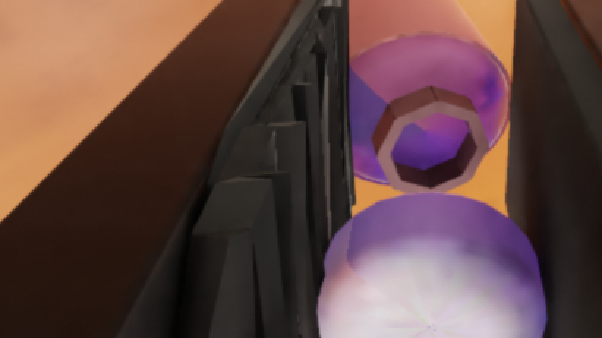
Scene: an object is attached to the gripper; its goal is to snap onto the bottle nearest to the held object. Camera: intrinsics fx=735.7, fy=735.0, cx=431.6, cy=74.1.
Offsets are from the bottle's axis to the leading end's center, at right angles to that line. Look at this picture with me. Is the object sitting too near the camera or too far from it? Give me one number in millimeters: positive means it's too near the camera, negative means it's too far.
+6.8 mm
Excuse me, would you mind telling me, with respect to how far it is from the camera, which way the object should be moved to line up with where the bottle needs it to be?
Farther from the camera
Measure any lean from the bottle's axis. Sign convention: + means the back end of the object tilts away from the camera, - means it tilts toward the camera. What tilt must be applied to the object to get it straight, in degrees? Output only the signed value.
+9.4
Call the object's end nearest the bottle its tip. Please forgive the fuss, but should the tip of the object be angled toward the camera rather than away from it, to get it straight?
Yes
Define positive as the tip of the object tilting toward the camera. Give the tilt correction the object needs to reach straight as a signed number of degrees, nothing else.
9.4
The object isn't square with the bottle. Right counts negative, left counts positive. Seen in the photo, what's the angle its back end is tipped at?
11.3°
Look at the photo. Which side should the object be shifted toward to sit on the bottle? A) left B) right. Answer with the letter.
B
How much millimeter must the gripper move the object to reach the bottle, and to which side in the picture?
4.6 mm to the right
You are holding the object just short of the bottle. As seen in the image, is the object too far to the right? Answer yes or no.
No
